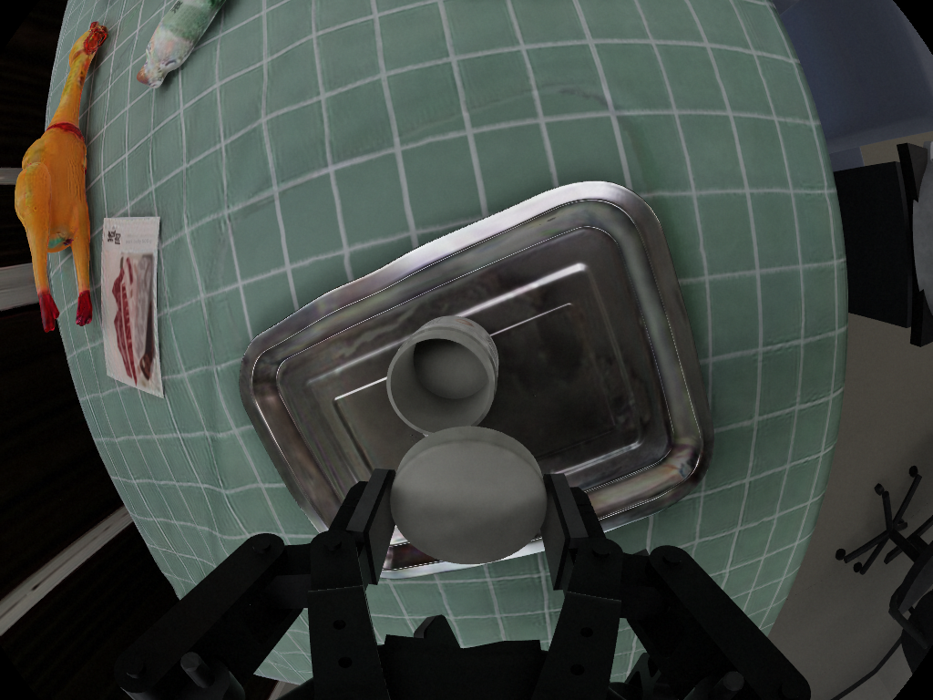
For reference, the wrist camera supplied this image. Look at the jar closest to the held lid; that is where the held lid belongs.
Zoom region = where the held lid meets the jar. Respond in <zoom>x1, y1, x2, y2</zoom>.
<zoom>290, 280, 620, 610</zoom>
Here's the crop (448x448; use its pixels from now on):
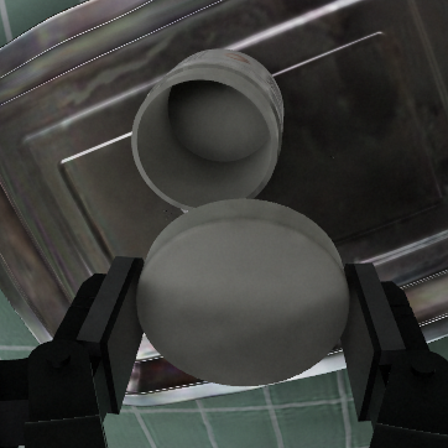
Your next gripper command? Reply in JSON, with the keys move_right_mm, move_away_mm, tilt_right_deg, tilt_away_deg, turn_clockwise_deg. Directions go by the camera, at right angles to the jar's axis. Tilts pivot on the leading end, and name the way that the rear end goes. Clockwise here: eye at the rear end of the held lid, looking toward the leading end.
{"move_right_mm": -22.1, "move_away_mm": -22.1, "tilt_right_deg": -4, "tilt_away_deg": 1, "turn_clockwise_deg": 0}
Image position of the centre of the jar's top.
[202, 147]
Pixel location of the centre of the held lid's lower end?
[243, 288]
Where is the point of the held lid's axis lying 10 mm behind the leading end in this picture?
[242, 310]
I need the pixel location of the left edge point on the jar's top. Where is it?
[132, 126]
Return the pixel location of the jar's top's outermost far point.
[186, 211]
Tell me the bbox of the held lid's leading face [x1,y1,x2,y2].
[143, 198, 344, 360]
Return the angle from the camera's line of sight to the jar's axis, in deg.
22 degrees
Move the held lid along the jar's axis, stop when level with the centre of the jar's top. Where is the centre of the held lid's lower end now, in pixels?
[253, 227]
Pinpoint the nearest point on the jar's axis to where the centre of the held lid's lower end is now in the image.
[180, 193]
